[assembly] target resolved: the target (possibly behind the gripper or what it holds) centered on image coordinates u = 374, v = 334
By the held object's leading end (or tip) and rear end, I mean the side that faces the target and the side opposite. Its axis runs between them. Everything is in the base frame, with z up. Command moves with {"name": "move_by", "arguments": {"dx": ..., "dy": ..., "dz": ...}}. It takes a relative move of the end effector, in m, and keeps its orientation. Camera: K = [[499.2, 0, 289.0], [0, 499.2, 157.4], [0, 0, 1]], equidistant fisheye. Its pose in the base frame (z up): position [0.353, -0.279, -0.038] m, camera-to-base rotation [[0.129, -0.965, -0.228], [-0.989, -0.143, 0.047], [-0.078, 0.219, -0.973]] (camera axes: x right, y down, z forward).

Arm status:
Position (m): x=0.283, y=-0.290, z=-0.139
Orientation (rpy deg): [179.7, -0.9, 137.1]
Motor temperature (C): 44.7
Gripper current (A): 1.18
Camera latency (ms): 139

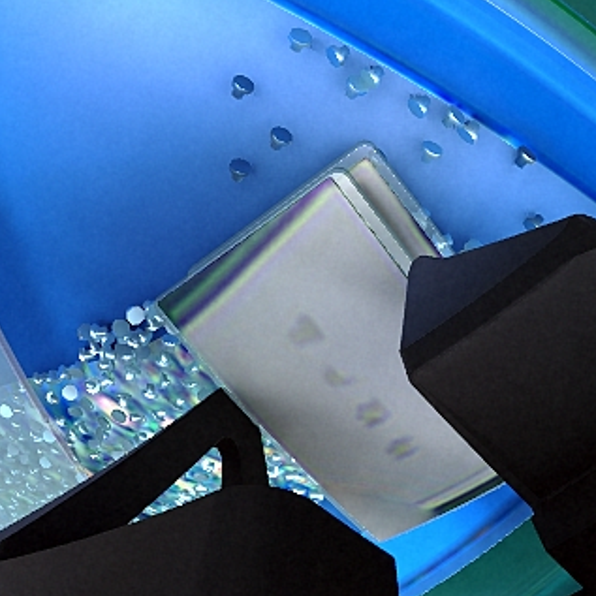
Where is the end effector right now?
x=0.283, y=-0.290, z=-0.139
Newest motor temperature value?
44.7 C
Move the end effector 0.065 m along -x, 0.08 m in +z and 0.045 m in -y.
{"name": "move_by", "arguments": {"dx": -0.065, "dy": -0.045, "dz": 0.080}}
